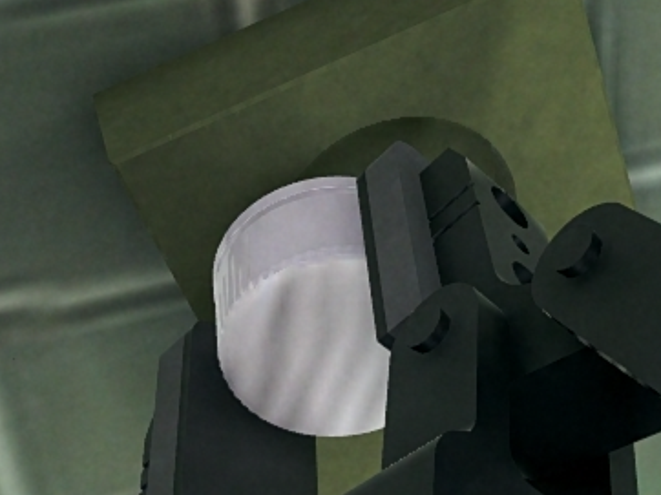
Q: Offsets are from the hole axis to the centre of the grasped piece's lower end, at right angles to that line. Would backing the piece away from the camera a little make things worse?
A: No
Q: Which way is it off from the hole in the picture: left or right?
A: Left
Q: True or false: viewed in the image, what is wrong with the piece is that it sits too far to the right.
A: False
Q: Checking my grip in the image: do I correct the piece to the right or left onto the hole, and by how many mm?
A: Right, 10.9 mm
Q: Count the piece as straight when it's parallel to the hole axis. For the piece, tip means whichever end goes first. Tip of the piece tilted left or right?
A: Right
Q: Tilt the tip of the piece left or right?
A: Left
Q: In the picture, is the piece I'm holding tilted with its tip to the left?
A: No
